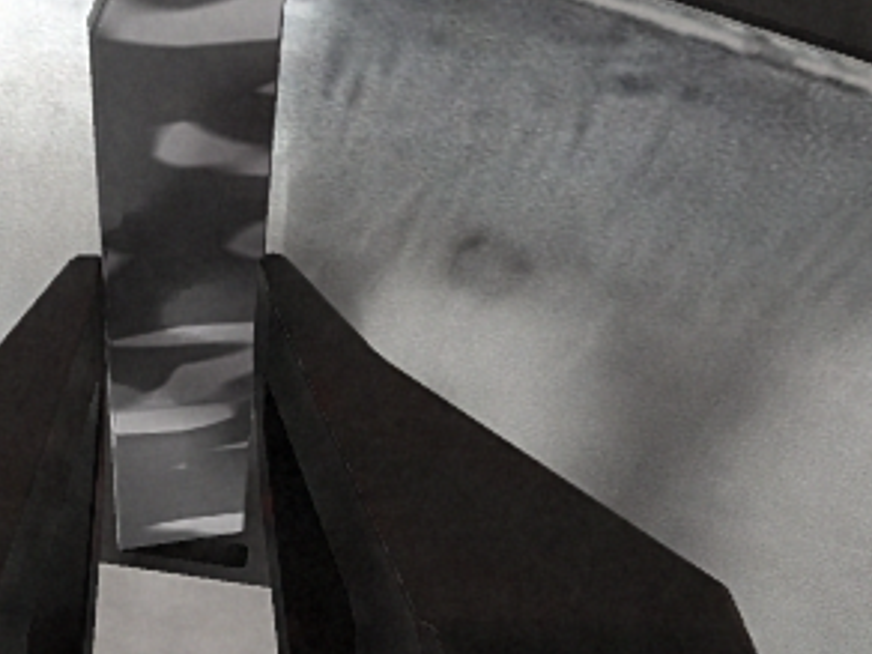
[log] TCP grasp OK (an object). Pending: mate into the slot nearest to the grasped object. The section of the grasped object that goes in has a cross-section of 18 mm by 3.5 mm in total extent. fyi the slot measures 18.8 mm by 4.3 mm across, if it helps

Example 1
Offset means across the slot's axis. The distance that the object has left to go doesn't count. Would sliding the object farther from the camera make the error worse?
Yes
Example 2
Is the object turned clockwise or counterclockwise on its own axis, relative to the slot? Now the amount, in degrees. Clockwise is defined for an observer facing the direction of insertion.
counterclockwise, 20 degrees
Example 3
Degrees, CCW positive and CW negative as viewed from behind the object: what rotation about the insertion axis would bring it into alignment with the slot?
-20°
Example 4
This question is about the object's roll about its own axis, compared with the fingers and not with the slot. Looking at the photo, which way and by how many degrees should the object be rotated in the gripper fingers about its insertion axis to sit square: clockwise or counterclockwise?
clockwise, 7°
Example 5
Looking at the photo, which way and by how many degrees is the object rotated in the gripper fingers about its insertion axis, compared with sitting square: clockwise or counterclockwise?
counterclockwise, 7°
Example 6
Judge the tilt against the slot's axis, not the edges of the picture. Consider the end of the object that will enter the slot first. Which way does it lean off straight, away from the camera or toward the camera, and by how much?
Away from the camera, 9°
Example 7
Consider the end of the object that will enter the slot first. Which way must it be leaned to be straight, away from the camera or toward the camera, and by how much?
Toward the camera, 9°
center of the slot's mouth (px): [183, 547]
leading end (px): [180, 531]
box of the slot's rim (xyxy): [115, 526, 249, 569]
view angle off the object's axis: 29 degrees
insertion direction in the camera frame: [-0.08, 0.74, 0.67]
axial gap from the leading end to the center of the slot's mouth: 2 mm
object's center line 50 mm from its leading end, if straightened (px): [186, 262]
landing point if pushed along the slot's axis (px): [180, 538]
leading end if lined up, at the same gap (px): [183, 541]
